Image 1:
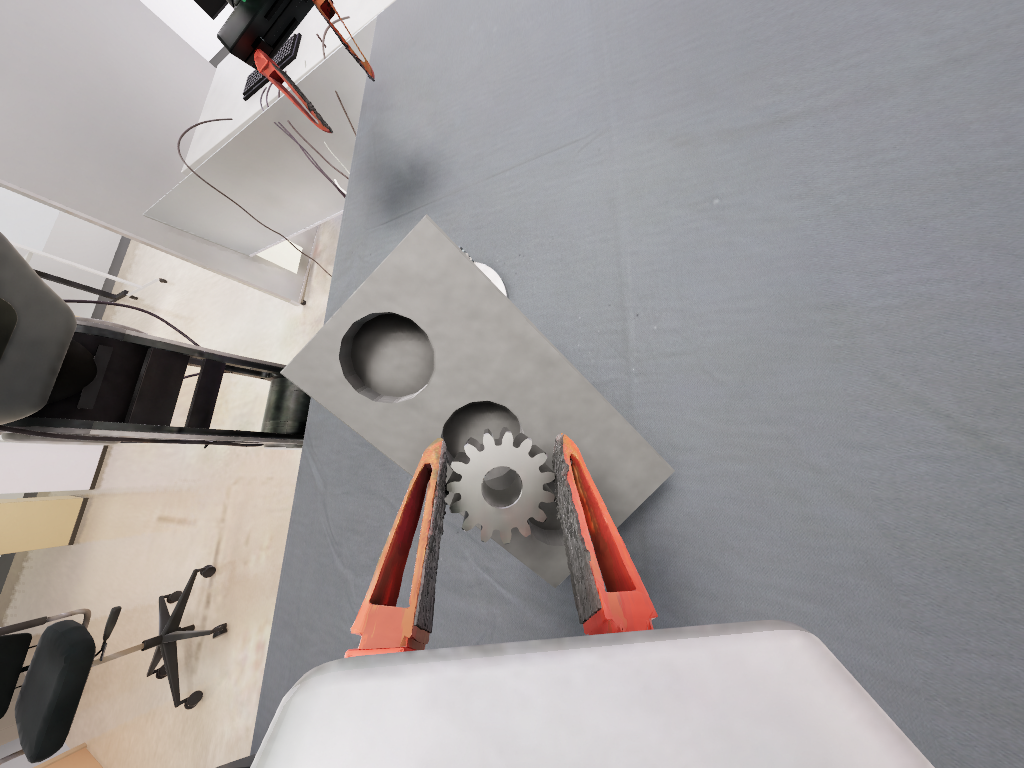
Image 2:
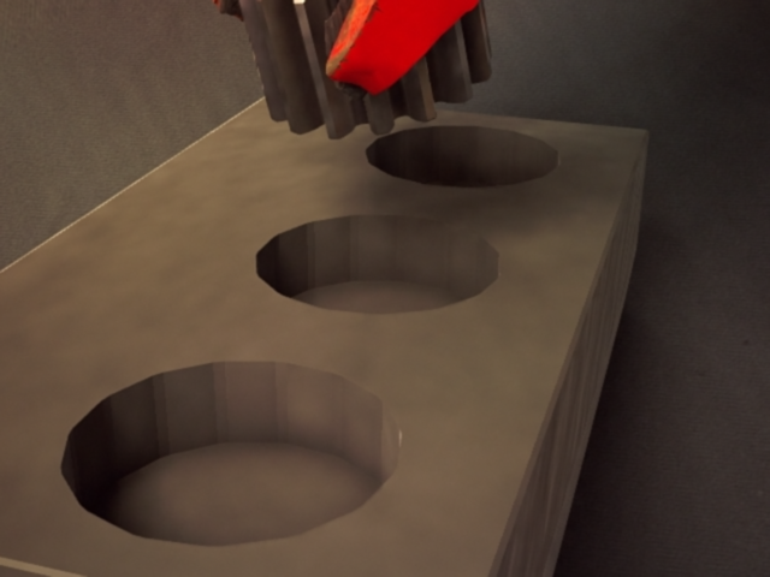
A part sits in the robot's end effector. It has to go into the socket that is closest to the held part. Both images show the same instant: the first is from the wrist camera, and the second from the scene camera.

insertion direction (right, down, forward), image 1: [-0.13, -0.18, 0.98]
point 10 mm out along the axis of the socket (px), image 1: [483, 448]
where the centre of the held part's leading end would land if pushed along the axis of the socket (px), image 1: [494, 446]
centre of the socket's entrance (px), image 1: [482, 441]
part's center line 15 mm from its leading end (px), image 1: [500, 480]
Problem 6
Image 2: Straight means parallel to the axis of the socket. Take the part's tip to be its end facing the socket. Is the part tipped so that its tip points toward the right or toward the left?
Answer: Its tip points toward the right.
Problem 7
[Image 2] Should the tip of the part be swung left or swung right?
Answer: It should be swung left.
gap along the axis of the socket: 32 mm
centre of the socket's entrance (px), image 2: [378, 259]
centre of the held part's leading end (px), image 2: [380, 84]
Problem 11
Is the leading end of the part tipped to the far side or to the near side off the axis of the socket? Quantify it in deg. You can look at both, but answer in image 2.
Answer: 9.0 deg to the far side
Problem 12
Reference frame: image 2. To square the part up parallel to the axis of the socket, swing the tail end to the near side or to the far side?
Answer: far side
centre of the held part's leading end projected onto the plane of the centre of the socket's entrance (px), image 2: [379, 244]
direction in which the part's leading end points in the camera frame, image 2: [0.20, 0.81, 0.55]
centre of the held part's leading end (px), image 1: [499, 473]
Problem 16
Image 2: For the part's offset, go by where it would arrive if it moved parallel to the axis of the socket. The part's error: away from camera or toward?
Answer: Away from the camera.
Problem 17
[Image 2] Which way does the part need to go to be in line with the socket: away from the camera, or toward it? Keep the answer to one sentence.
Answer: It needs to go toward the camera.
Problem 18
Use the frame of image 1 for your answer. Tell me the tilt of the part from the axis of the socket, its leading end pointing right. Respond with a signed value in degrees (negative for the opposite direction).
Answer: +0.7
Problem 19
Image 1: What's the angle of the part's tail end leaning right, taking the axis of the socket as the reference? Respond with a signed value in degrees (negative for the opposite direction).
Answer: -0.7
